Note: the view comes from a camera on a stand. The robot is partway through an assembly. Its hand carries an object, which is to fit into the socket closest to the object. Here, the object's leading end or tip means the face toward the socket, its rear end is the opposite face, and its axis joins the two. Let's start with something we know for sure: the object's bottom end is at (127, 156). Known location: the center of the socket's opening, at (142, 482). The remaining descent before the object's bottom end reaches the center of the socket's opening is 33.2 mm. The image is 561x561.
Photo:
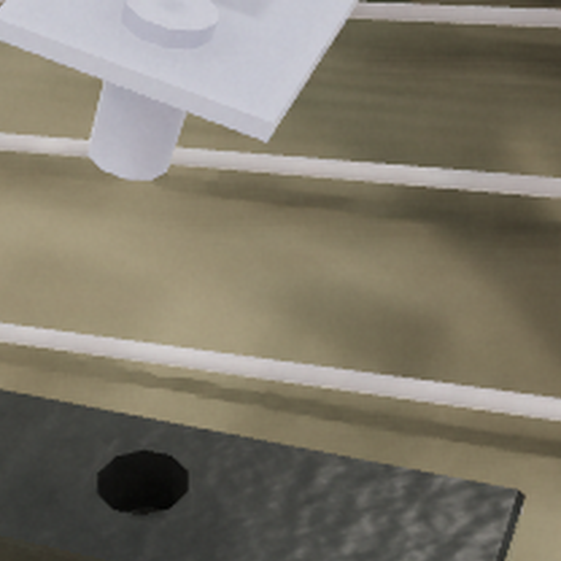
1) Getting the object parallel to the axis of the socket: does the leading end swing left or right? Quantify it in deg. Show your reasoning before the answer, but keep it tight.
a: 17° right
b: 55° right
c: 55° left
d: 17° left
Leading end at (127, 156)
10 mm back along its center line: (164, 31)
If it were straight, that would be at (122, 30)
The difference has a component of 42.1 px right
At about 14.77 px/mm, that's 42.1 / 14.77 = 2.9 mm
Its rear end leans asin(2.9 / 10) = 17° that way, so its leading end points left
So: a
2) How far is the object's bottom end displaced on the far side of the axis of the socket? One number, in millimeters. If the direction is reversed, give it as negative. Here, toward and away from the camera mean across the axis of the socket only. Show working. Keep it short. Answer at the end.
Leading end at (127, 156), socket at (142, 482)
Gap along the axis ≈ 33.2 mm
Pushed straight in, it lands at (142, 484)
Its miss has a component of 2.6 px closer to the camera
Scale that way ≈ 7.87 px/mm
Offset = 2.6 / 7.87 = 0.3 mm
So: -0.3
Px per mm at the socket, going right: 11.5
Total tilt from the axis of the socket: 17°
